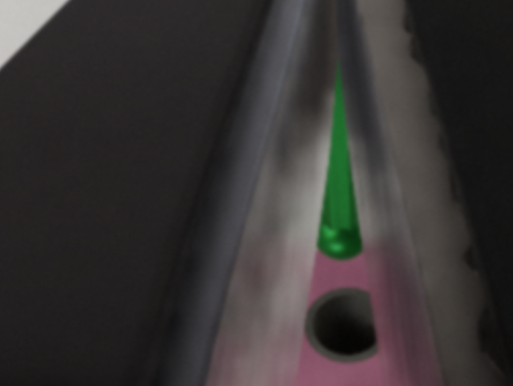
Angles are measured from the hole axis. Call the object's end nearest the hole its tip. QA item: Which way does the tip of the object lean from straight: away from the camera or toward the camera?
The tip leans 10° toward the camera.

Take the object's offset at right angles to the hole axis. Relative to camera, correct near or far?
Near

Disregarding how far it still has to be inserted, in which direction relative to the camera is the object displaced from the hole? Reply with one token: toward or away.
away
